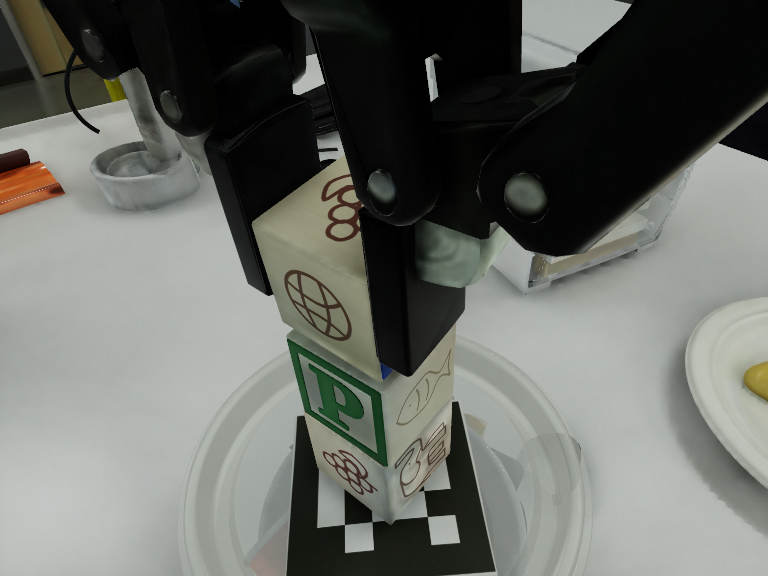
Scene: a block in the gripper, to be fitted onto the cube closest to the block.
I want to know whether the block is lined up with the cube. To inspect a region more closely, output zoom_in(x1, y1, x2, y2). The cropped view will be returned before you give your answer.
zoom_in(210, 130, 560, 480)
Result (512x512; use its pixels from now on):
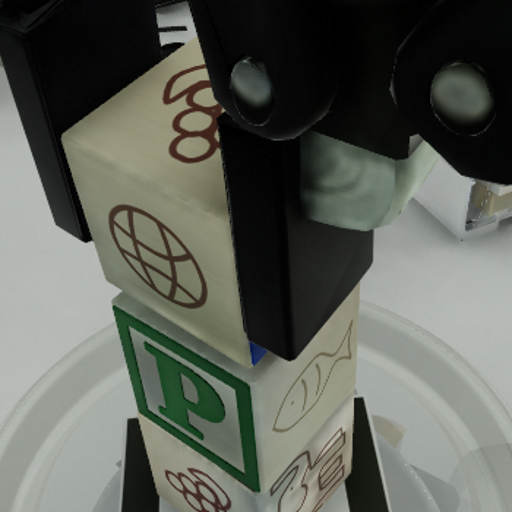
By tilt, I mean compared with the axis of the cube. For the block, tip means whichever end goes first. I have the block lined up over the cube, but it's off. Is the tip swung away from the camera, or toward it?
Away from the camera.
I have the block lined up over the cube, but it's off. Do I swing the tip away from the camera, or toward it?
Toward the camera.
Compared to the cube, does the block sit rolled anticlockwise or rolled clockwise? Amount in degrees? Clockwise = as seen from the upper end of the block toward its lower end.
0°
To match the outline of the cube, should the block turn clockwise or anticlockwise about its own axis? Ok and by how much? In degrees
0°
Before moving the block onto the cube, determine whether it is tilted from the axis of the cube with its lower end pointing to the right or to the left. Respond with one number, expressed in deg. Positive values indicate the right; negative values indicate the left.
+1
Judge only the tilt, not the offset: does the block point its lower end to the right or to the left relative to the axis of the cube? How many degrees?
Right, 1°
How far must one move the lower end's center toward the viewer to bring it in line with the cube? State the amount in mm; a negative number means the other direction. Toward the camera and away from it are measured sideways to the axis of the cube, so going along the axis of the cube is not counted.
-0.1
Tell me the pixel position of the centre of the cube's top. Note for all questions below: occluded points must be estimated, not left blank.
(236, 284)
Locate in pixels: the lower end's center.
(235, 261)
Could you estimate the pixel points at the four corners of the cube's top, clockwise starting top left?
(106, 300), (224, 205), (364, 267), (252, 386)
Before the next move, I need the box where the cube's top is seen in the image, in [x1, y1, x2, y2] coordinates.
[106, 205, 364, 386]
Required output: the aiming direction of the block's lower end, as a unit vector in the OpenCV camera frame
[0.07, 0.69, 0.72]
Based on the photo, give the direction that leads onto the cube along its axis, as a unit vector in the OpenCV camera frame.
[0.06, 0.76, 0.64]
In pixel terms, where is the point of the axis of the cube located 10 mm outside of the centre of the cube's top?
(231, 237)
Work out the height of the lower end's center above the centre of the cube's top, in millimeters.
5.0 mm
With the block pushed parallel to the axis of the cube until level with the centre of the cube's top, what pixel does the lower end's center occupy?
(237, 284)
